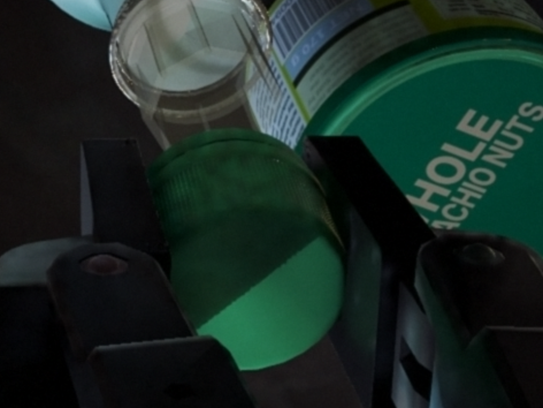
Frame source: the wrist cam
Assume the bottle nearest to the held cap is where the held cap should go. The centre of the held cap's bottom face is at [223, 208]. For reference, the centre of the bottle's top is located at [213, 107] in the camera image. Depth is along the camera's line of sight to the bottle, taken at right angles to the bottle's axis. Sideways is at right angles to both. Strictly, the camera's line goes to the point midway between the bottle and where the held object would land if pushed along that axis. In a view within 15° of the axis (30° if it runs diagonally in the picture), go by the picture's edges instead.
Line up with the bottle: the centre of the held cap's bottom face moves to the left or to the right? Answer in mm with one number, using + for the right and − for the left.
+3.3
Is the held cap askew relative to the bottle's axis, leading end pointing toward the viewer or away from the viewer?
away
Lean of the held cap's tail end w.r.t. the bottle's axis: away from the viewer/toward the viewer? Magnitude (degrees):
toward, 6 deg
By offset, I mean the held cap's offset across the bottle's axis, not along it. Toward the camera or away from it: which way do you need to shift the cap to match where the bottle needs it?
Toward
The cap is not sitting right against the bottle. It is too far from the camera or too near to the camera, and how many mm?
Too far from the camera, by 1.9 mm.
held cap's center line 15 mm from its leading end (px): [243, 273]
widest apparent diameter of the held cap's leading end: 187 px
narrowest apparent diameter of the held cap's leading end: 155 px
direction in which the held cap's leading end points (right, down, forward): [-0.03, -0.45, 0.89]
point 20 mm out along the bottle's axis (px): [242, 187]
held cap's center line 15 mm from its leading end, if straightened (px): [248, 282]
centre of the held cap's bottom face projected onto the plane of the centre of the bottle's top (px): [195, 124]
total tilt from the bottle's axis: 6 deg
